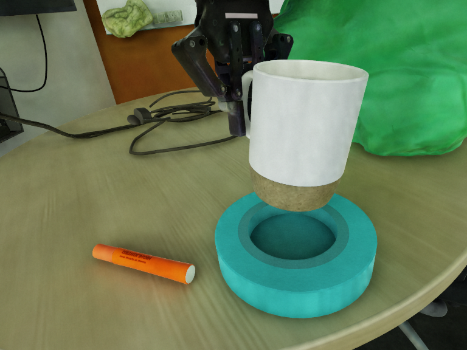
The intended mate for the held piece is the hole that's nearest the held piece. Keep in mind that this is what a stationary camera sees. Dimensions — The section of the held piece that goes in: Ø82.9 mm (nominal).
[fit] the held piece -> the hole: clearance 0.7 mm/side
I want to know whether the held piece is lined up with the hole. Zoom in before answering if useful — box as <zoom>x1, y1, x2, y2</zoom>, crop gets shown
<zoom>177, 40, 467, 330</zoom>
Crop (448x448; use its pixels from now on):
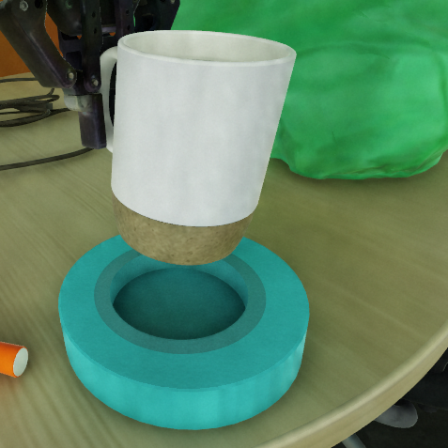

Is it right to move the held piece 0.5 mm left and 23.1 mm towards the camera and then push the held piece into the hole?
Not yet. Tilt the held piece's back end 8° left, pivoting on its bottom. Then make that move, and slide it straight in.
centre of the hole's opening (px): [176, 288]
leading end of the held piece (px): [176, 231]
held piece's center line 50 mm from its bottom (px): [187, 158]
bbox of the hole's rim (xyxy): [109, 249, 248, 339]
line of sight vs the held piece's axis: 58°
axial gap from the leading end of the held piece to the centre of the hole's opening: 27.6 mm
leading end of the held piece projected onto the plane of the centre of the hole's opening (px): [177, 265]
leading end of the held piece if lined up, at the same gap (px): [176, 252]
